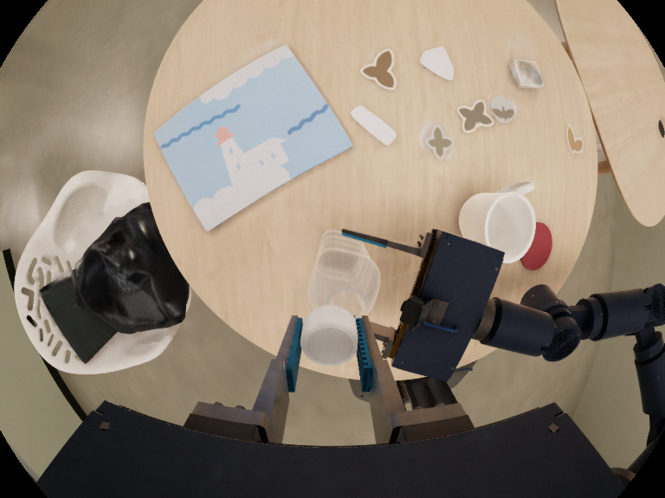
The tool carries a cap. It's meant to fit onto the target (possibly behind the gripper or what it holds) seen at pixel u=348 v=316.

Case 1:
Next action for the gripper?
Tilt the cap's back end 4° toward the viewer, pivoting on its leading end. Shift the cap 1.3 cm to the right and 0.5 cm away from the viewer. Then push it straight on.
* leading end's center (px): (329, 325)
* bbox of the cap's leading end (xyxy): [304, 303, 355, 345]
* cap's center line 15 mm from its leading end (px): (329, 339)
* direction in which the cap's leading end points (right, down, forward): [-0.01, -0.29, 0.96]
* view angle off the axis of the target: 27°
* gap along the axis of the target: 2.1 cm
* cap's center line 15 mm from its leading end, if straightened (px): (329, 338)
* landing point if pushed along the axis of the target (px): (329, 310)
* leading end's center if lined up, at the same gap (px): (350, 331)
